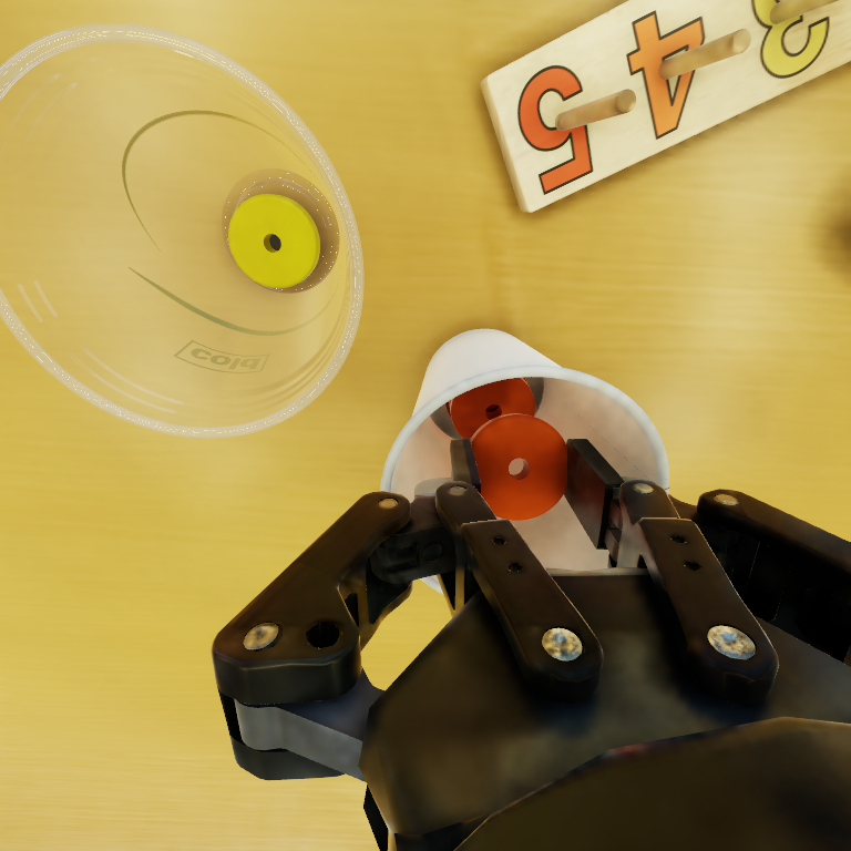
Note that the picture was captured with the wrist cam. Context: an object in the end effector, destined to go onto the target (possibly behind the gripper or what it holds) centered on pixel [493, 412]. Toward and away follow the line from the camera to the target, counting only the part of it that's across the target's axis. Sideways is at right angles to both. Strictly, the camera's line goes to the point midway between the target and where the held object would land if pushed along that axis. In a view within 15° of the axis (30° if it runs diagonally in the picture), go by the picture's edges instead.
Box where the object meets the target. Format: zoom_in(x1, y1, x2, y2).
zoom_in(350, 320, 570, 540)
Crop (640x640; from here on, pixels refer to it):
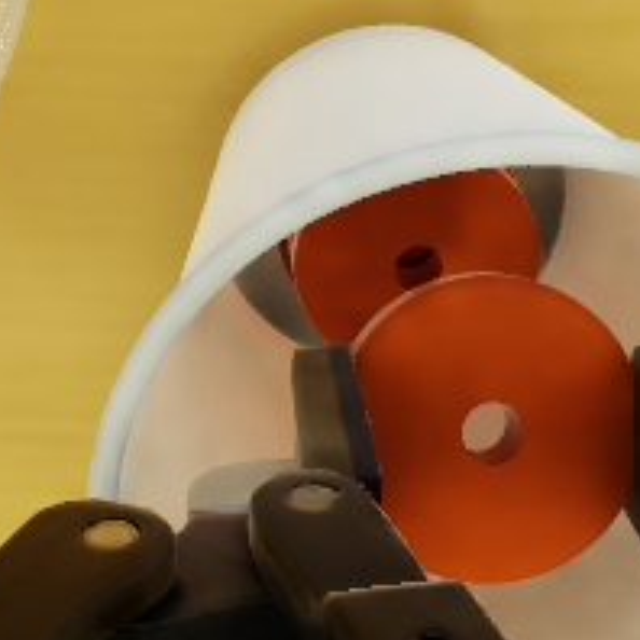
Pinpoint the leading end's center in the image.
(476, 421)
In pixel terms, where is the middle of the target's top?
(419, 269)
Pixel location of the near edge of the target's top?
(378, 160)
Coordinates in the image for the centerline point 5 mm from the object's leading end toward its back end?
(485, 427)
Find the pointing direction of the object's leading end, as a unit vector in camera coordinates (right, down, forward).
[-0.03, -0.07, 1.00]
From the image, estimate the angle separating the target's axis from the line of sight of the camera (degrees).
24.7 deg
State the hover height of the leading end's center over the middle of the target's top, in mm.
41.4 mm
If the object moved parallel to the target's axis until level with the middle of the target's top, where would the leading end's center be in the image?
(427, 289)
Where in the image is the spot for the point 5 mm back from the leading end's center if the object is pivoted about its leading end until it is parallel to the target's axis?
(483, 441)
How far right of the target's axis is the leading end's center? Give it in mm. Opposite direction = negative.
0.1
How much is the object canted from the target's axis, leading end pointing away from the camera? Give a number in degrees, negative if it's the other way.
18.9
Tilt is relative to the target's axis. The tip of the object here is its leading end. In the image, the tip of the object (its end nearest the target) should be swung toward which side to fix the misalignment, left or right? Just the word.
right
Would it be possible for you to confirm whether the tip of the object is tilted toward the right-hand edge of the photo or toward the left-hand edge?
It is tilted toward the left-hand edge.
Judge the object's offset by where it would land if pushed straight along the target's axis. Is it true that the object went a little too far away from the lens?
Yes
